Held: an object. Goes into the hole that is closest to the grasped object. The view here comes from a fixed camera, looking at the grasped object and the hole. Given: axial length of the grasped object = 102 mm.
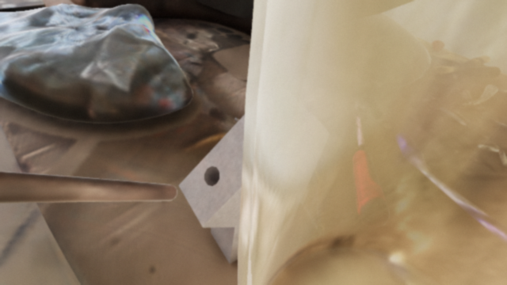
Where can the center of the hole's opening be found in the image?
[211, 176]
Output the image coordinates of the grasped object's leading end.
[175, 192]
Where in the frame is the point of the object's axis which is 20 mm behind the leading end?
[115, 192]
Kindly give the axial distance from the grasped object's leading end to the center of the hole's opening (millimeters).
16.1 mm
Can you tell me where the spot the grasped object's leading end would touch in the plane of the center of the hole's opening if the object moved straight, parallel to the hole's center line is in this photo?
[206, 197]
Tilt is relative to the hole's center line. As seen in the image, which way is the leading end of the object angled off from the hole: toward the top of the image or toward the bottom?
top
